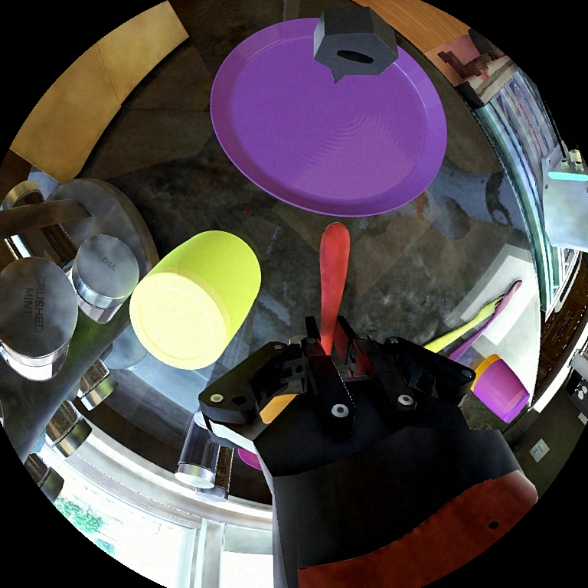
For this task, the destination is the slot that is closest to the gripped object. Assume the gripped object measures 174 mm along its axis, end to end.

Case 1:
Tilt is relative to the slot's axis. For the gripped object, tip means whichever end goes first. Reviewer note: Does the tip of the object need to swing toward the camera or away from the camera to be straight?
The tip needs to swing 11° away from the camera.
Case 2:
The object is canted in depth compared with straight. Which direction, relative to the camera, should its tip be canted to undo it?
Away from the camera
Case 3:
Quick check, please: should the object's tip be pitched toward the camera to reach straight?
No
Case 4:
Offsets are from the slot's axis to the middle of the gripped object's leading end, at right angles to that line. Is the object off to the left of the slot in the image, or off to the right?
It's off to the left.
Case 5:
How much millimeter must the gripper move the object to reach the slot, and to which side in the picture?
10.0 mm to the right
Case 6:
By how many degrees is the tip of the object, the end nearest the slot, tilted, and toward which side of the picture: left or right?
2° to the right
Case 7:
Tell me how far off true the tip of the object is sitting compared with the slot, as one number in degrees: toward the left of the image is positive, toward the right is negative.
-2°
